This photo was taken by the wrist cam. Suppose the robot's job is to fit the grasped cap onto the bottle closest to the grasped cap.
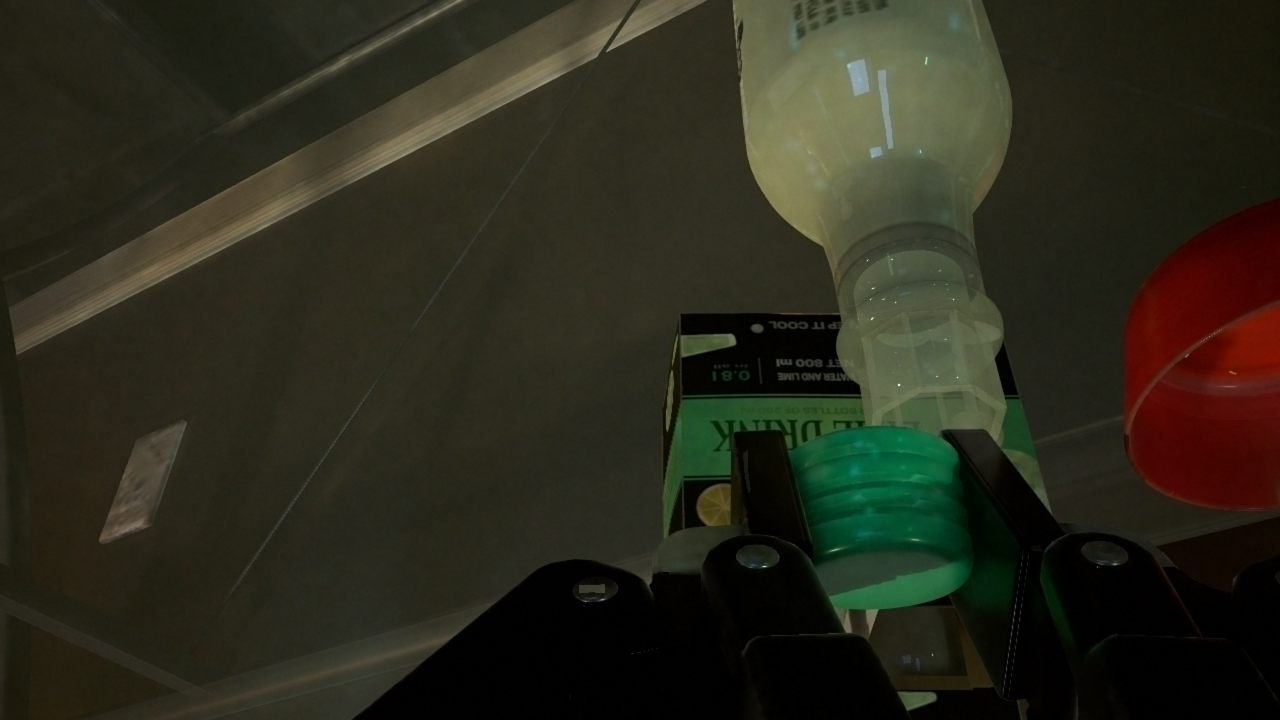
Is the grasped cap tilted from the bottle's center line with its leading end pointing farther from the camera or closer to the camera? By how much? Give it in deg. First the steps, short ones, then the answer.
If it were straight, the grasped cap would be seen about 56° from end-on
It's seen about 64° from end-on
Its back end leans 64 - 56 = 8° farther from the camera, so its leading end points closer to the camera
=> Closer, 8°
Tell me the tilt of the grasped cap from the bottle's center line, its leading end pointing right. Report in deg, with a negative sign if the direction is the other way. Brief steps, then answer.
Leading end at [867, 464]
10 mm back along its center line: [874, 529]
If it were straight, that would be at [875, 524]
The difference has a component of 2.8 px left
At about 7.38 px/mm, that's 2.8 / 7.38 = 0.4 mm
Its back end leans asin(0.4 / 10) = 2° that way, so its leading end points right
=> 2
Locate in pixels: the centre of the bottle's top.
[936, 426]
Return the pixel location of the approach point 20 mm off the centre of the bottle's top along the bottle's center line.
[960, 545]
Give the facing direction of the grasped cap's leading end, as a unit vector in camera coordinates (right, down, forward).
[0.01, -0.85, 0.52]
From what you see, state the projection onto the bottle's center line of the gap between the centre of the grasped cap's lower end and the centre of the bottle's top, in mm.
6.4 mm
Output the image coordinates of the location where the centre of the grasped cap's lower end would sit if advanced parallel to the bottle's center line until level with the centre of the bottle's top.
[861, 428]
